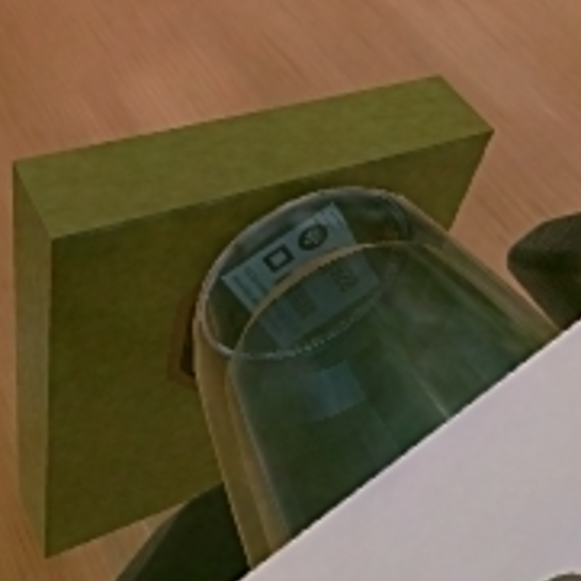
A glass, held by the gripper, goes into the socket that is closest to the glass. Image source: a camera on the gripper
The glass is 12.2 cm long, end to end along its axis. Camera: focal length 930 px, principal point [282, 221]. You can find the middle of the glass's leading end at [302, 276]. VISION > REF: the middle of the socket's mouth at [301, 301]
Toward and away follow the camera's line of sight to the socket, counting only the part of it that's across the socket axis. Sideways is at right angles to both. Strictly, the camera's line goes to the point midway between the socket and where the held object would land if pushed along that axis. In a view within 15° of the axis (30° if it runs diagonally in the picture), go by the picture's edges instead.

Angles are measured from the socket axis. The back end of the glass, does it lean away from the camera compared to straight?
No
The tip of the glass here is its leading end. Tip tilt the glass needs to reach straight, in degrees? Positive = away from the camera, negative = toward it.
-4.8°
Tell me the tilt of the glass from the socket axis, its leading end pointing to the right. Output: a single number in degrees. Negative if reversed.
1.1
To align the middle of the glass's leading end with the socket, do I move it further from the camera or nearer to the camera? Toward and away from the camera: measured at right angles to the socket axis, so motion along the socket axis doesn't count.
further
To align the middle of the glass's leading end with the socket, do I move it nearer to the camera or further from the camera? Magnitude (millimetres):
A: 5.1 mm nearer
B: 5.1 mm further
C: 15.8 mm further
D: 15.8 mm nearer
C
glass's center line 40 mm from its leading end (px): [405, 431]
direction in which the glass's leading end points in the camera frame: [-0.44, -0.64, 0.62]
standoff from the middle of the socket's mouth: 4.3 mm
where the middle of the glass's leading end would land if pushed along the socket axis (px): [291, 261]
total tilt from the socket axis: 4.9°
